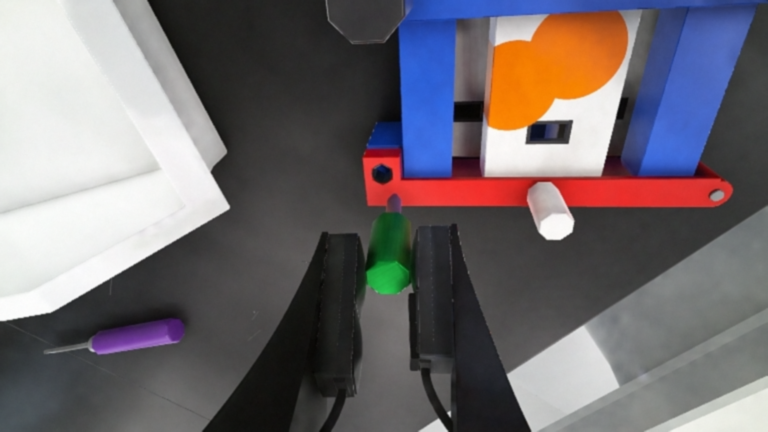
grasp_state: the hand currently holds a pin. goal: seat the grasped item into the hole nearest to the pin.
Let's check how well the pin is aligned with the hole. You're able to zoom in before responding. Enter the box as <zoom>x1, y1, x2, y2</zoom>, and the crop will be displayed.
<zoom>350, 140, 450, 240</zoom>
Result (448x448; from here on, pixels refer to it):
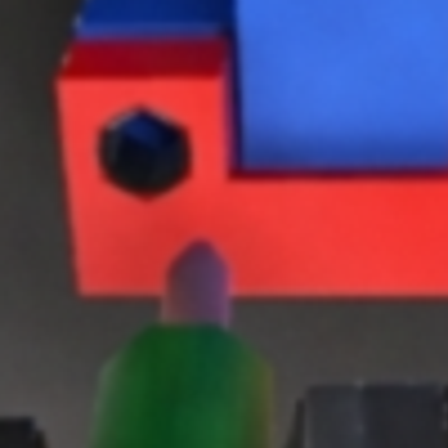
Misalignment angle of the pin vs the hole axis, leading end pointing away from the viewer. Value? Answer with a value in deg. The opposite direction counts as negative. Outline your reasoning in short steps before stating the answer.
If it were straight, the pin would be seen about 29° from end-on
It's seen about 29° from end-on
Its tail end leans 29 - 29 = 0°
So: 0
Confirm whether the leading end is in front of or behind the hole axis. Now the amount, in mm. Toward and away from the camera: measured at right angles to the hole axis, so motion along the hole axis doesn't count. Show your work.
Leading end at (200, 251), hole at (144, 152)
Gap along the axis ≈ 9.7 mm
Pushed straight in, it lands at (210, 204)
Its miss has a component of 33.8 px away from the viewer
Scale that way ≈ 9.09 px/mm
Offset = 33.8 / 9.09 = 3.7 mm
So: behind, 3.7 mm
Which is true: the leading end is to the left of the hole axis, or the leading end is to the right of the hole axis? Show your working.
Leading end at (200, 251), hole at (144, 152)
Gap along the axis ≈ 9.7 mm
Pushed straight in, it lands at (210, 204)
Its miss has a component of 76.9 px to the right
Scale that way ≈ 10.19 px/mm
Offset = 76.9 / 10.19 = 7.5 mm
So: right
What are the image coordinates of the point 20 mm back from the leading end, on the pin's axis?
(190, 365)
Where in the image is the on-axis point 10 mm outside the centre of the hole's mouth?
(130, 199)
